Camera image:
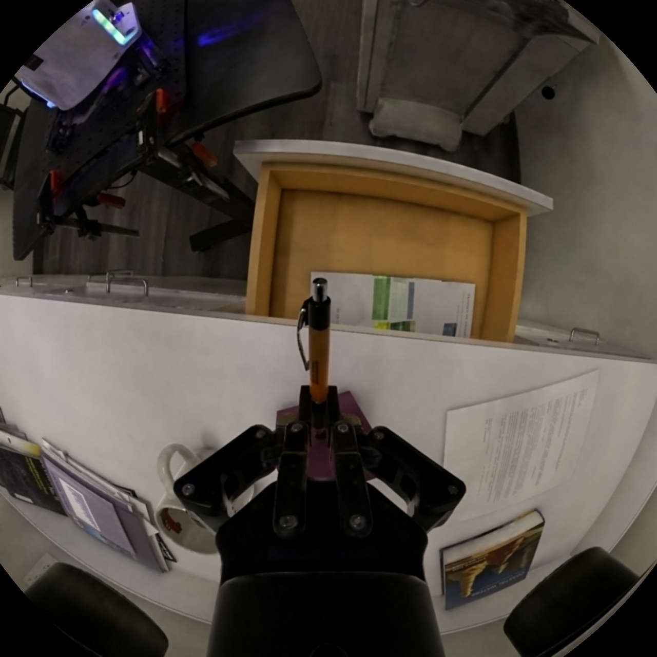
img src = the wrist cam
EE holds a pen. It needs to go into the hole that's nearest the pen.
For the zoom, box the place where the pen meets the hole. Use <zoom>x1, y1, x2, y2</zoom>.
<zoom>260, 390, 360, 490</zoom>
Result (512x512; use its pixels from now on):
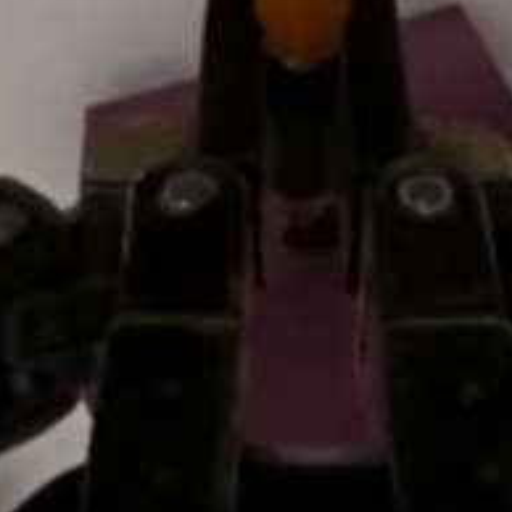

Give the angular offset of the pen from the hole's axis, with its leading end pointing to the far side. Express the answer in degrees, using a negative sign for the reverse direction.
34

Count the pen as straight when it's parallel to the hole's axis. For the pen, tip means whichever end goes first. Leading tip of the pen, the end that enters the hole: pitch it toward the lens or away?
Toward the lens

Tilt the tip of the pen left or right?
Right

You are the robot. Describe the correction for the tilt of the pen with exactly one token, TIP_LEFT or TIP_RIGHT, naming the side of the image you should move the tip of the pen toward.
TIP_RIGHT

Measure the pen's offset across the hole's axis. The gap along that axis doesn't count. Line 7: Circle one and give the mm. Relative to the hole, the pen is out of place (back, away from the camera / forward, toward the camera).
Forward, toward the camera, 2.1 mm
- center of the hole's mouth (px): [324, 227]
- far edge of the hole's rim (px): [317, 207]
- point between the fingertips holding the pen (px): [300, 34]
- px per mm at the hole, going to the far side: 3.2
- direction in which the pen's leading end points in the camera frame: [-0.03, 0.75, 0.66]
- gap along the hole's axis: 4.1 mm
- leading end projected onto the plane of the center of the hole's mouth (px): [308, 240]
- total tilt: 35°
